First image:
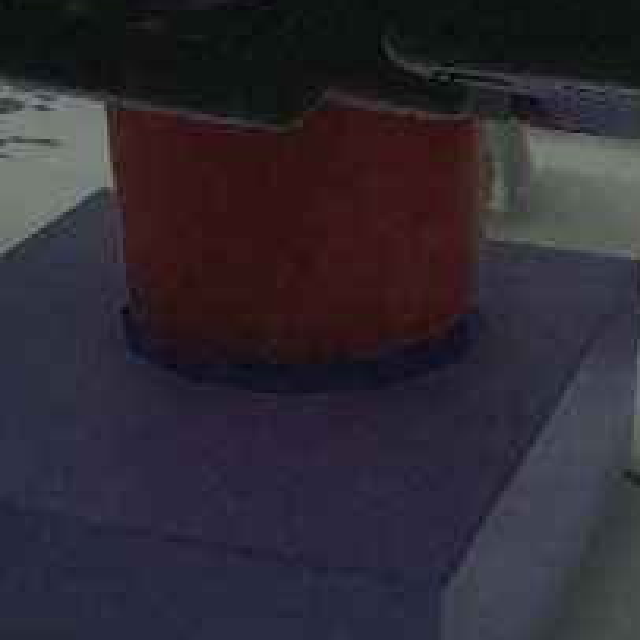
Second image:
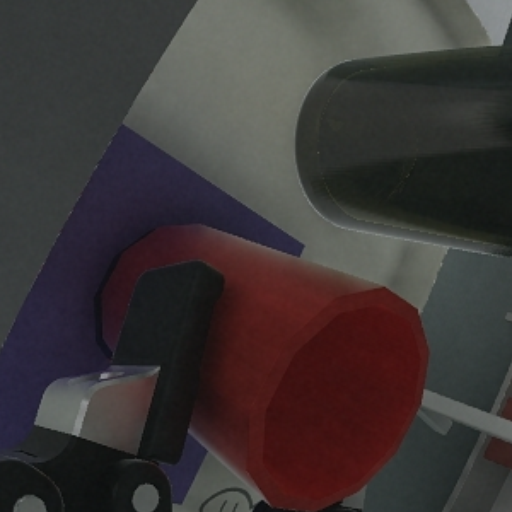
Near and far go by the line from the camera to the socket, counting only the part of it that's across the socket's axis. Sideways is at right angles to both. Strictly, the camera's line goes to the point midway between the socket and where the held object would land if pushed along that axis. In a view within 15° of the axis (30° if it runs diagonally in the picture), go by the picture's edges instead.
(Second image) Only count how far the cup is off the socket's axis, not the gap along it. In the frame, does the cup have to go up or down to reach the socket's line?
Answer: It has to go down in the frame.

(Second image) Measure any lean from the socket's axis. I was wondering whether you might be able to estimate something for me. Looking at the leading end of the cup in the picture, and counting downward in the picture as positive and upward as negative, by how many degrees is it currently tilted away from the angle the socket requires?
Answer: -3°

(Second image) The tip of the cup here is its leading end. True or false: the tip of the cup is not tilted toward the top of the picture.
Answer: False
